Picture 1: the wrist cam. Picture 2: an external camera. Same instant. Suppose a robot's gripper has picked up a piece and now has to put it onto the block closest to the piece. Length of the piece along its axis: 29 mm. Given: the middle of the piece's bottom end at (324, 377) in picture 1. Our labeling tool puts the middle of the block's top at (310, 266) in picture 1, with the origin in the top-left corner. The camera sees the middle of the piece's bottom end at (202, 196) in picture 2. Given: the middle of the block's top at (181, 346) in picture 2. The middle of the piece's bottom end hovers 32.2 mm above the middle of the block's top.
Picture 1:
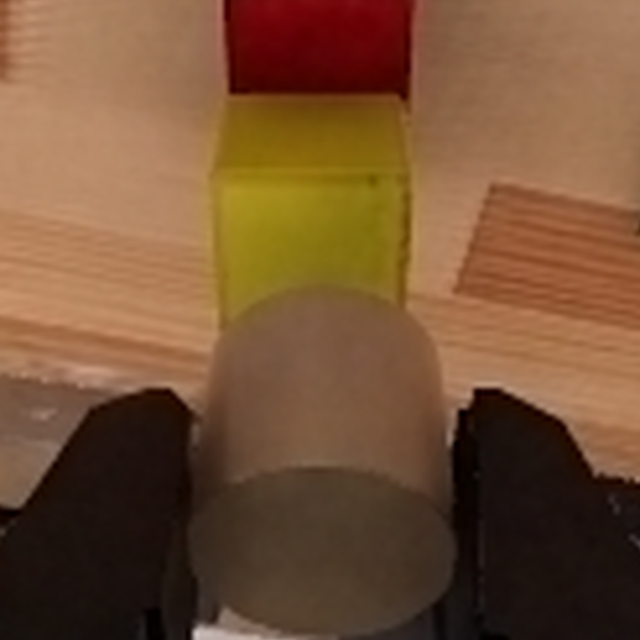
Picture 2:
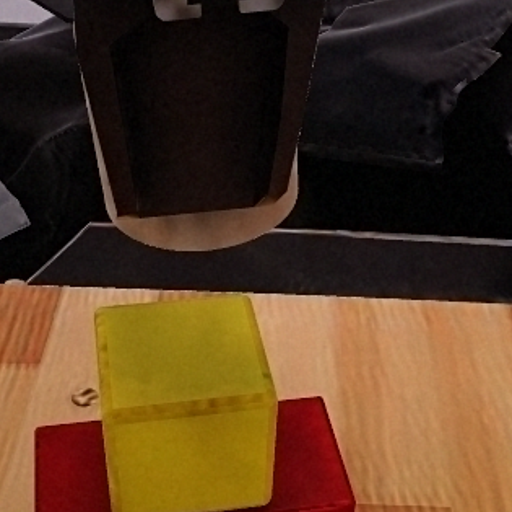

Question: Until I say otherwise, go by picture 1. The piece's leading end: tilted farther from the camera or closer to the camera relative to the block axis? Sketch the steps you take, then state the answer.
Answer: If it were straight, the piece would be seen about 37° from end-on
It's seen about 41° from end-on
Its back end leans 41 - 37 = 4° farther from the camera, so its leading end points closer to the camera
So: Closer

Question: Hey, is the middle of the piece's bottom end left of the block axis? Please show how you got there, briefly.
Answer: Leading end at (324, 377), block at (310, 266)
Gap along the axis ≈ 32.2 mm
Pushed straight on, it lands at (325, 243)
Its miss has a component of 14.6 px right
Scale that way ≈ 6.8 px/mm
Offset = 14.6 / 6.8 = 2.1 mm
So: No

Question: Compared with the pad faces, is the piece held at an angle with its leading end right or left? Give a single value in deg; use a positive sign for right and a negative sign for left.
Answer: 0

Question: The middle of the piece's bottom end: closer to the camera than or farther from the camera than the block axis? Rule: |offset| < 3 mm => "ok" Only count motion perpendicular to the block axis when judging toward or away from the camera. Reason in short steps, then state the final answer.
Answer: Picture 1: leading end at (324, 377), block at (310, 266)
Picture 2: leading end at (202, 196), block at (181, 346)
Let g be the gap along the axis, d the offset away from picture 1's camera, and s the offset to the right in picture 1
s ≈ 2.1 mm
In picture 1 it looks 13.5 mm out along the axis: 0.52 g + 0.85 d - 0.01 s = 13.5
In picture 2 it looks 22.7 mm out along the axis: 0.74 g - 0.05 d - 0.67 s = 22.7
Solving: g = 32.3 mm, d = -3.9 mm
So: Closer

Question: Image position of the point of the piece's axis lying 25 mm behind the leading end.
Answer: (322, 531)

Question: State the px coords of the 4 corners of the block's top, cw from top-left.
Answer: (207, 177), (411, 176), (403, 347), (220, 347)

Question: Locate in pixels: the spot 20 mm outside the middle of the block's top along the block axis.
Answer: (308, 346)

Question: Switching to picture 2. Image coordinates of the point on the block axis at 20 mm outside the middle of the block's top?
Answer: (177, 254)

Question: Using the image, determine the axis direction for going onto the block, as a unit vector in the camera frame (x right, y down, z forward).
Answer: [-0.04, 0.76, 0.64]

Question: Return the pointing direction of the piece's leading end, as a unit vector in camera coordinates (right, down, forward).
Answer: [0.03, 0.76, 0.65]

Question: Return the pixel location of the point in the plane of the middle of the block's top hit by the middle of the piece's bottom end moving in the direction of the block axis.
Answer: (206, 352)
